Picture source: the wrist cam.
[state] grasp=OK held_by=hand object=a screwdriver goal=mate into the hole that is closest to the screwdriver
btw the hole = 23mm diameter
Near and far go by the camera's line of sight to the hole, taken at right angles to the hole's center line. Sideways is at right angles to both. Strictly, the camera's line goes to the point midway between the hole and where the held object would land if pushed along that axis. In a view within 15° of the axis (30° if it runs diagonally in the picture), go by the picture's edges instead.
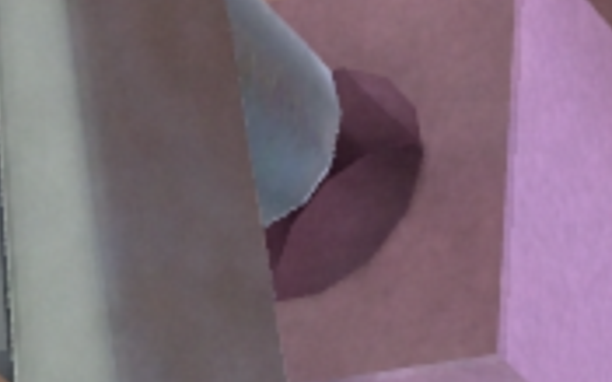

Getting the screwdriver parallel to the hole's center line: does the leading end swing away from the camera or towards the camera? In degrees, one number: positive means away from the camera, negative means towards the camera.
-15.0

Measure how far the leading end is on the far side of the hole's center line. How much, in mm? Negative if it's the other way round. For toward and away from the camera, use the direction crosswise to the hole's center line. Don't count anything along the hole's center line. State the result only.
-0.5
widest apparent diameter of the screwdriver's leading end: 191 px
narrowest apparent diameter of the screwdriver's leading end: 164 px
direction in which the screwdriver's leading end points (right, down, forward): [0.52, 0.42, 0.74]
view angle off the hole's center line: 45.6°
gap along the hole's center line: 7.9 mm
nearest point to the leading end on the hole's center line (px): [255, 135]
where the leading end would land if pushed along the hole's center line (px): [305, 188]
